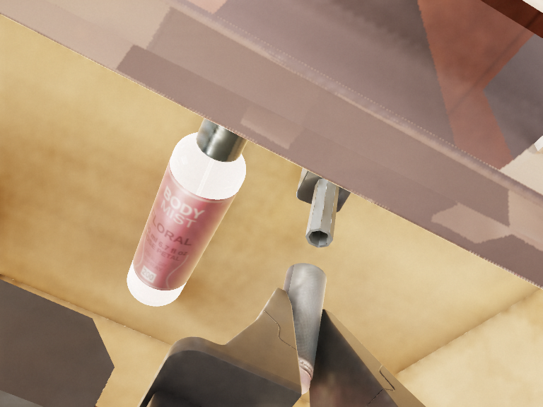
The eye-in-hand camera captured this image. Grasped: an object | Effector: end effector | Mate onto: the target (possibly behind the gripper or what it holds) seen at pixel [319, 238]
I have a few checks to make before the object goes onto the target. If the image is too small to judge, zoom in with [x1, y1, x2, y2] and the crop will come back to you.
[220, 160, 420, 360]
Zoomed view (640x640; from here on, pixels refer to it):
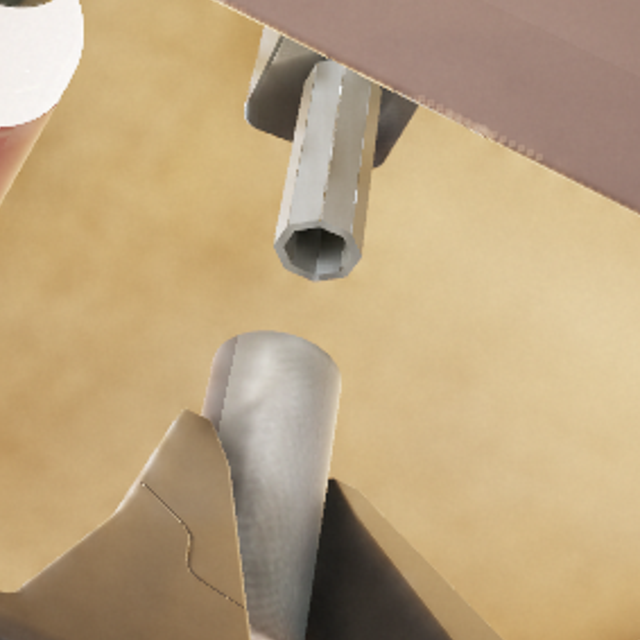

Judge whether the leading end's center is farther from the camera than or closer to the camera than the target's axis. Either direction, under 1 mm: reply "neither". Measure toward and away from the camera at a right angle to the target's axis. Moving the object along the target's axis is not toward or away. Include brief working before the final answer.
Leading end at (276, 374), target at (317, 251)
Gap along the axis ≈ 25.4 mm
Pushed straight on, it lands at (299, 240)
Its miss has a component of 8.3 px closer to the camera
Scale that way ≈ 4.84 px/mm
Offset = 8.3 / 4.84 = 1.7 mm
Answer: Closer

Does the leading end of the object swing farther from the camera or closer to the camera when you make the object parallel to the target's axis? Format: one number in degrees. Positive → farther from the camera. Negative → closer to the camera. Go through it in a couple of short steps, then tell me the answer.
If it were straight, the object would be seen about 51° from end-on
It's seen about 52° from end-on
Its rear end leans 52 - 51 = 1° farther from the camera, so its leading end points closer to the camera
Answer: +1

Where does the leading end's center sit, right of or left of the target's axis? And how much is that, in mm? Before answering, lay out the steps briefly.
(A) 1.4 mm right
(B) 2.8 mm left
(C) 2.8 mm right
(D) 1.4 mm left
Leading end at (276, 374), target at (317, 251)
Gap along the axis ≈ 25.4 mm
Pushed straight on, it lands at (299, 240)
Its miss has a component of 19.6 px left
Scale that way ≈ 6.88 px/mm
Offset = 19.6 / 6.88 = 2.8 mm
Answer: B
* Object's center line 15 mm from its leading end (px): (259, 469)
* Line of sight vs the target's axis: 45°
